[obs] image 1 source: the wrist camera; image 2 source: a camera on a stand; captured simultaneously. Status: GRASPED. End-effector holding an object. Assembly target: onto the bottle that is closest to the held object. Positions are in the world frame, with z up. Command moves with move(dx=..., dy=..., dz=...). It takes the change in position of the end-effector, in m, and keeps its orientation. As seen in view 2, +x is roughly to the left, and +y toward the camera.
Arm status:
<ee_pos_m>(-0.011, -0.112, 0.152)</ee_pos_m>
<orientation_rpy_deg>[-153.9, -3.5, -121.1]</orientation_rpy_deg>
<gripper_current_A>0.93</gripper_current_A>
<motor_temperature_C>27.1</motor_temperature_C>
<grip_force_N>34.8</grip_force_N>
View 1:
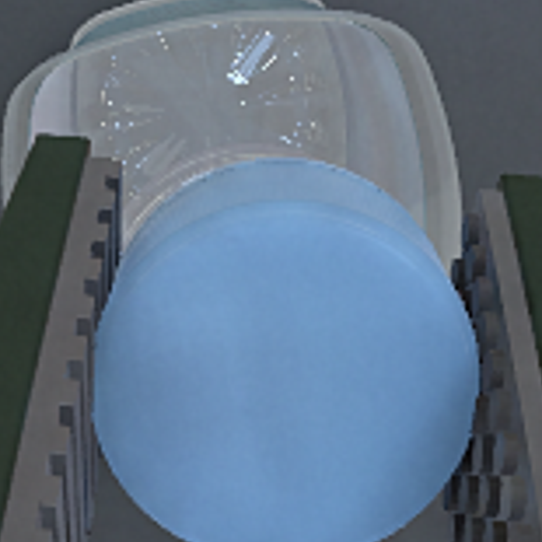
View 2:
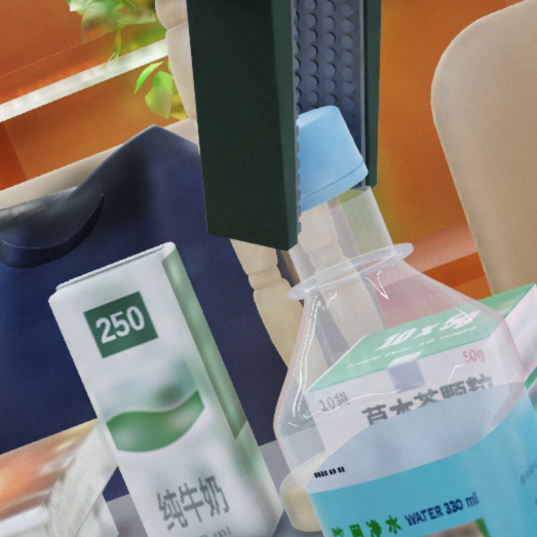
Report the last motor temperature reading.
27.1 C
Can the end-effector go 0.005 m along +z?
move(dx=0.000, dy=0.000, dz=0.005)
